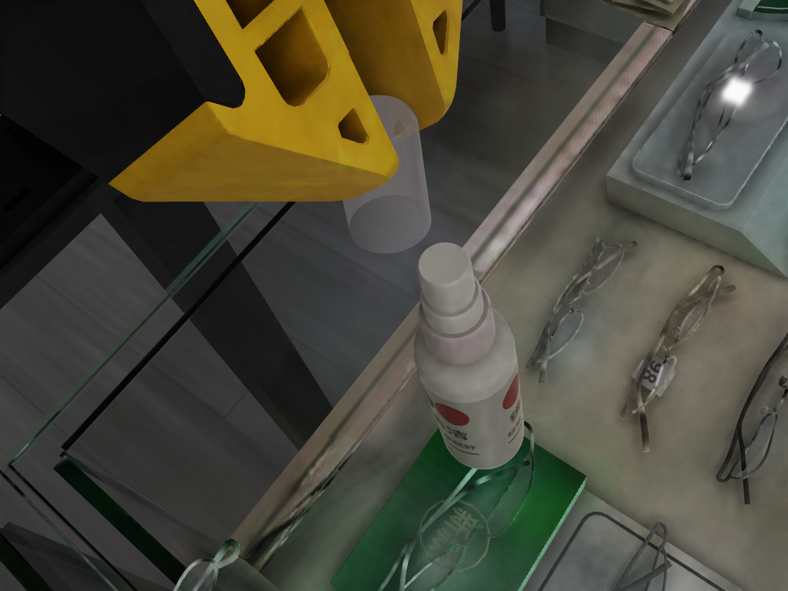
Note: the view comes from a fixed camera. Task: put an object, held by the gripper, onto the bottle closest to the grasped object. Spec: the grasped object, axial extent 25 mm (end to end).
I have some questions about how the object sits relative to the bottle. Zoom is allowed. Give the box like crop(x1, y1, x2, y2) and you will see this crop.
crop(300, 180, 580, 460)
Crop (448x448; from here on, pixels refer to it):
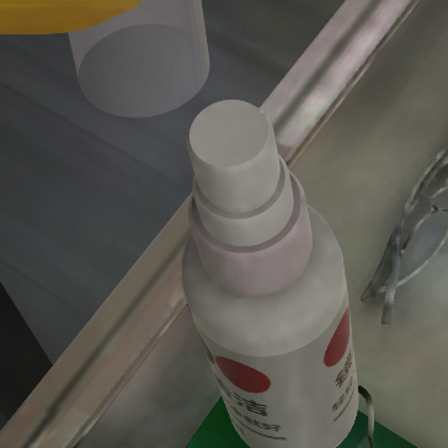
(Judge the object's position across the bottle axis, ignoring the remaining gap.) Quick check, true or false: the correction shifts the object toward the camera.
False
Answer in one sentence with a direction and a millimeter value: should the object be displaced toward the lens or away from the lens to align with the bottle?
It should be displaced 5.2 mm away from the lens.
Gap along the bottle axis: 25.9 mm
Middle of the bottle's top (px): (229, 132)
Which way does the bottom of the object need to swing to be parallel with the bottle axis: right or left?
Right
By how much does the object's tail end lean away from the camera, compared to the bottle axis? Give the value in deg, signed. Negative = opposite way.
8
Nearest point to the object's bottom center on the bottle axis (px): (204, 19)
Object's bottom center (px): (143, 69)
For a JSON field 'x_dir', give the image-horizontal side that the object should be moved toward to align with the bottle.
right
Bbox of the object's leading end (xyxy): [78, 23, 209, 117]
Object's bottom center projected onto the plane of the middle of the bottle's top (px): (176, 177)
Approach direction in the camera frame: [0.17, 0.51, 0.84]
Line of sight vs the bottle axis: 34°
